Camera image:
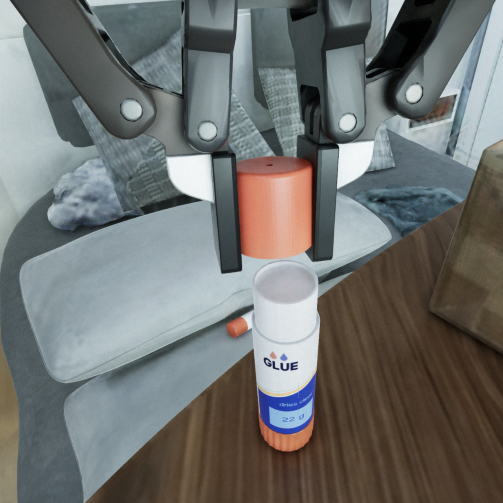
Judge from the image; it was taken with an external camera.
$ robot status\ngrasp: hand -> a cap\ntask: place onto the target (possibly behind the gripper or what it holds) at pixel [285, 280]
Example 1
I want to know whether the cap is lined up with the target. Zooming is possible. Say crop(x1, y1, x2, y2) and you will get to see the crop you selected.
crop(170, 60, 410, 300)
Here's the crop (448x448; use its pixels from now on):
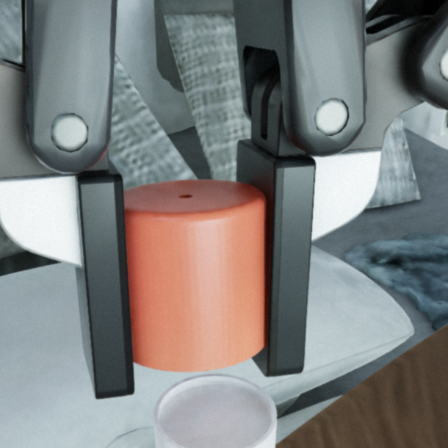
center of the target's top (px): (214, 412)
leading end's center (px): (191, 339)
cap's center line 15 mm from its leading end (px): (188, 259)
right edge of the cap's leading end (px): (266, 337)
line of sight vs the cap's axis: 66 deg
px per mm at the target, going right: 5.4
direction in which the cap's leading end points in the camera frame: [0.06, 0.90, 0.42]
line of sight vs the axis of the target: 48 deg
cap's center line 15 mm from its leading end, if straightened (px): (189, 267)
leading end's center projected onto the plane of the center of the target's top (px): (192, 400)
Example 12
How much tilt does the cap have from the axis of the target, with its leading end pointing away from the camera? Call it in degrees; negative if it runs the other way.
-13
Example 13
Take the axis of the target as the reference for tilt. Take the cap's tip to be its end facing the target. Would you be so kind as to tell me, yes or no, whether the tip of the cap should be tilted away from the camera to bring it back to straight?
Yes
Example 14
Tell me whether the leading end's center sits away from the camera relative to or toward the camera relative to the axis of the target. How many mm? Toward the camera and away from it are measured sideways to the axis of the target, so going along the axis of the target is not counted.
away, 3.3 mm
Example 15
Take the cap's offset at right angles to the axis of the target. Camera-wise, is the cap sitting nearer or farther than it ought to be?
farther
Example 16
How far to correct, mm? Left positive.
-4.1 mm
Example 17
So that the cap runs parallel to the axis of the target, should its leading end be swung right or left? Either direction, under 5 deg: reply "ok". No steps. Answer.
ok
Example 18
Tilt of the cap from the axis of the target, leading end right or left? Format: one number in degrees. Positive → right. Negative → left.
1
